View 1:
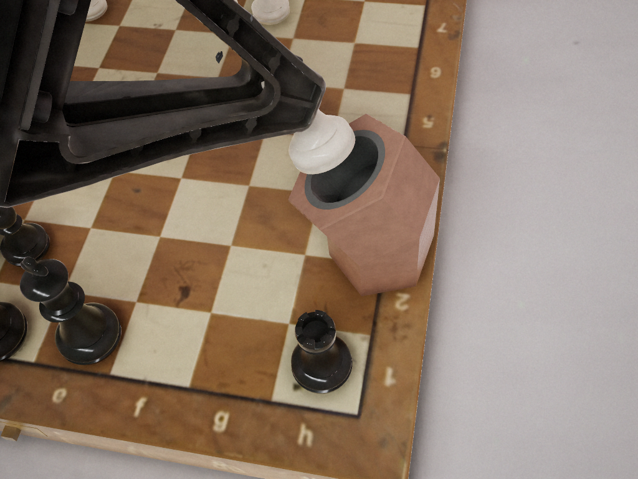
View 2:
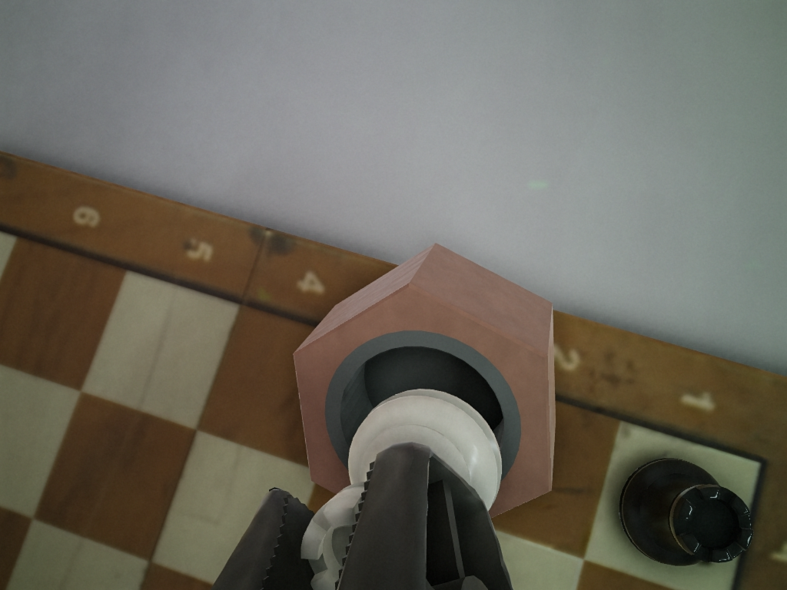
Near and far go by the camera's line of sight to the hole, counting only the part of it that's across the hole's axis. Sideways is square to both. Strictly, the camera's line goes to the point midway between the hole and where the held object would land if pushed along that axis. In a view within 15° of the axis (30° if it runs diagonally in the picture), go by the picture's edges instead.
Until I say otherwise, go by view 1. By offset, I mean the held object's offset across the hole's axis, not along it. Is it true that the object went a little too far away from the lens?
No

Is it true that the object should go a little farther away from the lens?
Yes

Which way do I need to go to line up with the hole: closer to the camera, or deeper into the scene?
Deeper into the scene.

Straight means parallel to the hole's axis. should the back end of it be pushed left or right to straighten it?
left

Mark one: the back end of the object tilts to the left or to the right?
right

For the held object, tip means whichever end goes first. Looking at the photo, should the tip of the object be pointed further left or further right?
It should be pointed further right.
